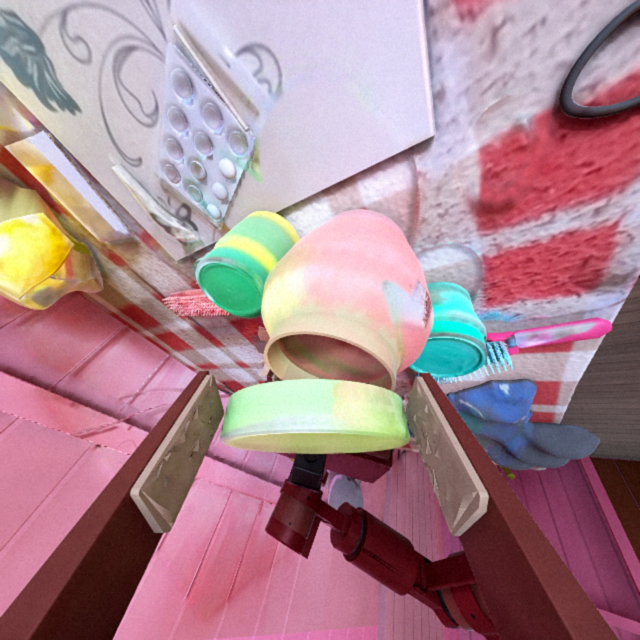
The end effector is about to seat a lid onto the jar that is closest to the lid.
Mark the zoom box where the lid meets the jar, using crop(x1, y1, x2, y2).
crop(200, 220, 490, 510)
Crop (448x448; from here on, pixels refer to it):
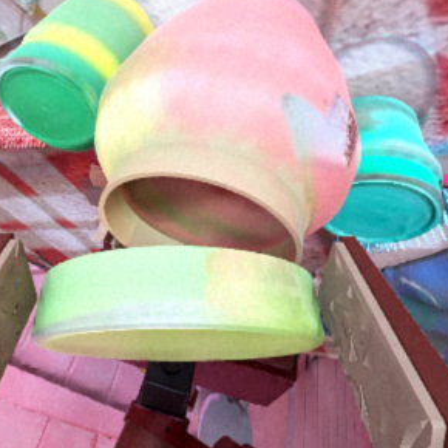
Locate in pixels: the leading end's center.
(178, 292)
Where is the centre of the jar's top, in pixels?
(194, 239)
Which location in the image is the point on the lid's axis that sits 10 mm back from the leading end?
(178, 326)
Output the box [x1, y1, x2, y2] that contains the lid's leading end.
[43, 245, 313, 316]
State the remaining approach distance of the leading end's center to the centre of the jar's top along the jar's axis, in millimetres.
23 mm
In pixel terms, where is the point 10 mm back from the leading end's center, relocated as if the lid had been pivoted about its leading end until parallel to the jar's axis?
(170, 324)
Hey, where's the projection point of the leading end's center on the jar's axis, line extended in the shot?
(178, 298)
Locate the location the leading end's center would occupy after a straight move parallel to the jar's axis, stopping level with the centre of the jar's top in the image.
(195, 232)
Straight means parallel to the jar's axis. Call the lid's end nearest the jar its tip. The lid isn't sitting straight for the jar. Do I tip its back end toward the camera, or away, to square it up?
Toward
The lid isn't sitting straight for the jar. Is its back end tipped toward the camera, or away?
Away
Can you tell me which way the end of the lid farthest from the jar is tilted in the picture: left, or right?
Right
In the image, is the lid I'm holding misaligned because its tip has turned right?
No
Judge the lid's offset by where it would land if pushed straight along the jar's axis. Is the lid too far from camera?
No
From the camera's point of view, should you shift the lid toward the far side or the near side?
The far side
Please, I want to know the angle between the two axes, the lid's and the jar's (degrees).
16.3°
